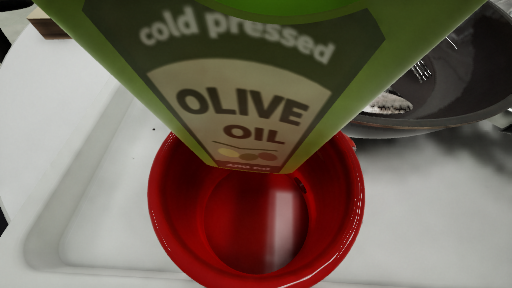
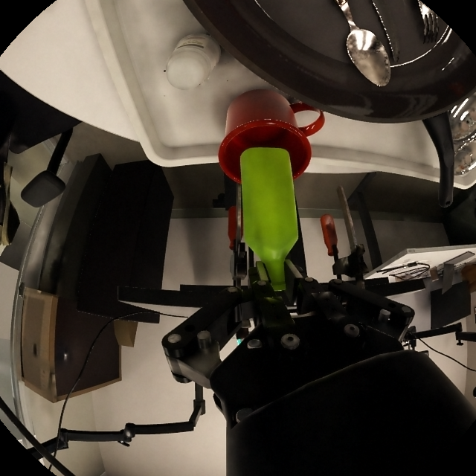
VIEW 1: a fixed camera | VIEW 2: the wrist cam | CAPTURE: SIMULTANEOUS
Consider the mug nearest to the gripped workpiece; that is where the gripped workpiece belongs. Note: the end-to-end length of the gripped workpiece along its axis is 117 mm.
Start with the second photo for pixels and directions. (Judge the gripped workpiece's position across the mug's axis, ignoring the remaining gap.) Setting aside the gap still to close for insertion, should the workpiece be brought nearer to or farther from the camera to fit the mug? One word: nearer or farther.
farther
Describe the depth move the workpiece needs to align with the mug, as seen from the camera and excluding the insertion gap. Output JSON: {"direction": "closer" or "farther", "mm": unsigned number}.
{"direction": "farther", "mm": 11.0}
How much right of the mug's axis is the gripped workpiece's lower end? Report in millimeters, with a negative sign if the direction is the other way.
-0.2
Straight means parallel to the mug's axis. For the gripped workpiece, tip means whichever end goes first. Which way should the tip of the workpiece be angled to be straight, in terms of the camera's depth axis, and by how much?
Away from the camera, 16°
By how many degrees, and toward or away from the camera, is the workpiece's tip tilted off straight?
16 degrees, toward the camera.
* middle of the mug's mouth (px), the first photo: (255, 167)
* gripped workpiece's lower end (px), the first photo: (252, 139)
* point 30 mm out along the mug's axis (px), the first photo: (256, 122)
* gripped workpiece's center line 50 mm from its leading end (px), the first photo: (252, 61)
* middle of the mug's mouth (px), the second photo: (265, 160)
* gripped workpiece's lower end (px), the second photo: (264, 155)
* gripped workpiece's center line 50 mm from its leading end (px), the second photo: (269, 207)
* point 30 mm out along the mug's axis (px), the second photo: (268, 183)
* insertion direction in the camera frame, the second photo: [-0.01, -0.91, 0.41]
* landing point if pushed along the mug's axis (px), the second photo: (264, 152)
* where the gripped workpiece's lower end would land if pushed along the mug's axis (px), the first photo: (252, 145)
